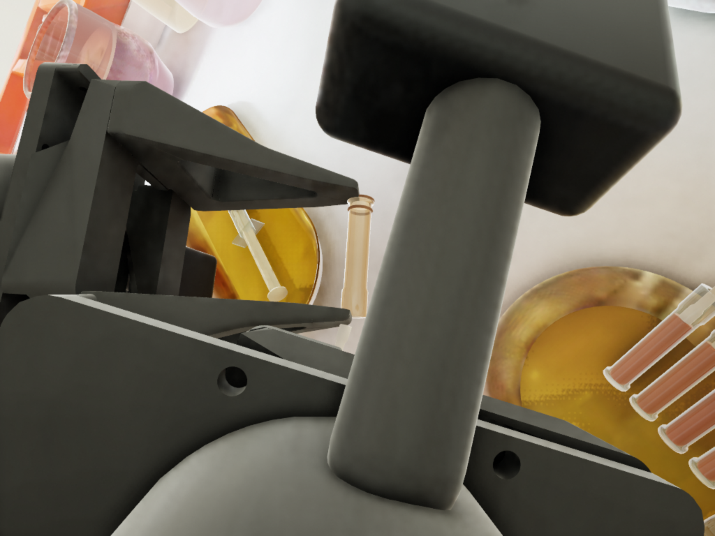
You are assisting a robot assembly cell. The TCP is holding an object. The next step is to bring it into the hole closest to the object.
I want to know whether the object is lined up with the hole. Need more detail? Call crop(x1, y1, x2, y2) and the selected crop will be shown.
crop(290, 260, 390, 360)
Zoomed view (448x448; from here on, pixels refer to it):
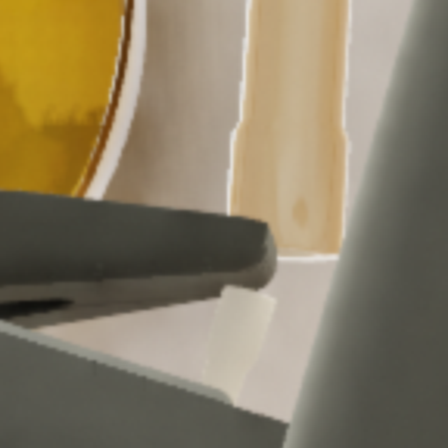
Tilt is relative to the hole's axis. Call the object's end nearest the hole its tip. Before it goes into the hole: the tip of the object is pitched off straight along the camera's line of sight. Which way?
Toward the lens
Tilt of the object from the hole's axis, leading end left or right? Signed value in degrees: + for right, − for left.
17
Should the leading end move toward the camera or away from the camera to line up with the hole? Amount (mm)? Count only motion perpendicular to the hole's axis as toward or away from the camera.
Hard to tell from this view: probably between 1.0 mm away and 12.0 mm away. I'd look again from closer, or from another side.
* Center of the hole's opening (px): (283, 250)
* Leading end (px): (251, 290)
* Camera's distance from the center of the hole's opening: 17.3 cm
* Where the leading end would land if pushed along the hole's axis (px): (252, 245)
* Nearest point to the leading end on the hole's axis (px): (282, 294)
